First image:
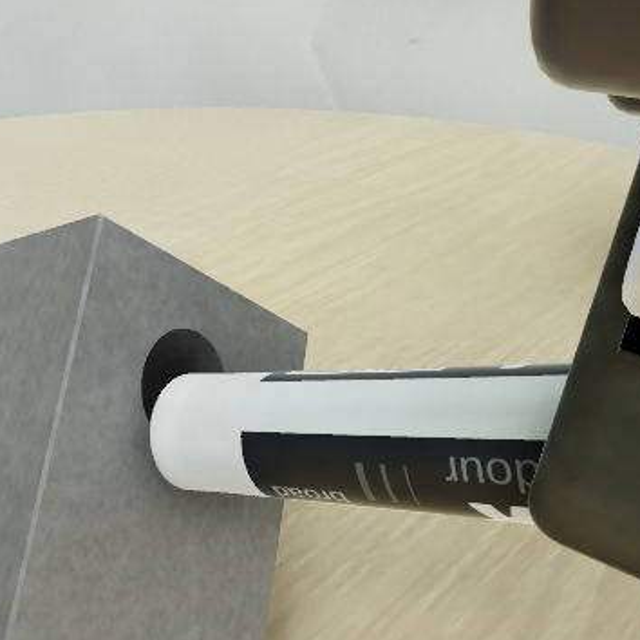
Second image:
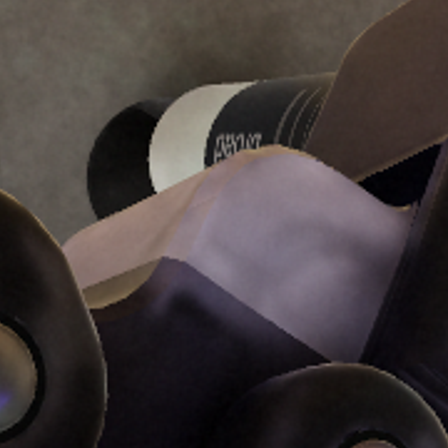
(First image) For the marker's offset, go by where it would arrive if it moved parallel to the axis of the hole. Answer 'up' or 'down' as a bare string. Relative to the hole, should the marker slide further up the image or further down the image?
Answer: up
